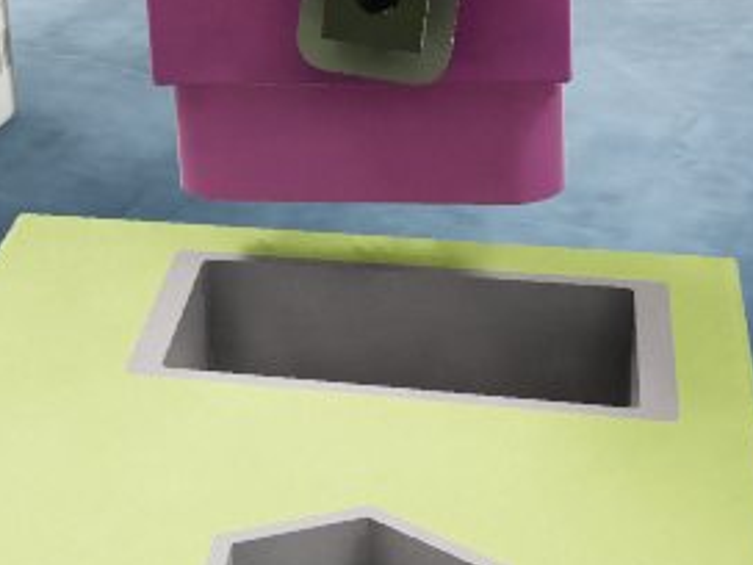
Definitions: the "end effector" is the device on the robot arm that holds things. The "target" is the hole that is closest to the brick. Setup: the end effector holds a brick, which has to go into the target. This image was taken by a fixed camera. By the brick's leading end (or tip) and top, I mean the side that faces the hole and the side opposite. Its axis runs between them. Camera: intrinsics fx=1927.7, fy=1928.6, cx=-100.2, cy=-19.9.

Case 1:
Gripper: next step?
Tilt the brick's top 2° right and 4° closer to the camera, pivoting on its leading end. Move the brick 0.45 cm right and 1.73 cm closer to the camera. Then slide it straight in.

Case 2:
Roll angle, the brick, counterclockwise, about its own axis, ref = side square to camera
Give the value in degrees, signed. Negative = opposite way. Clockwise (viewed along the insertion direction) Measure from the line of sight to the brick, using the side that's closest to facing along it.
-6

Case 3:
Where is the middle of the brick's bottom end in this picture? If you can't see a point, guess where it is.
(370, 173)

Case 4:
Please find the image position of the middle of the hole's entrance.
(401, 326)

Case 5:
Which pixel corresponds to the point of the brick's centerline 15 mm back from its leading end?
(366, 83)

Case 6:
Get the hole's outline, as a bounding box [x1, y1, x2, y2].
[160, 258, 640, 409]

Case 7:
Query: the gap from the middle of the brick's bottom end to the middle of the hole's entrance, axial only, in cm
1.81 cm

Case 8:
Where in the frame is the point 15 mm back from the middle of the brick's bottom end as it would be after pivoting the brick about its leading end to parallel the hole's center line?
(369, 85)

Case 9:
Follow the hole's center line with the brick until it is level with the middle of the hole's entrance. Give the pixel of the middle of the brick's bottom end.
(371, 275)
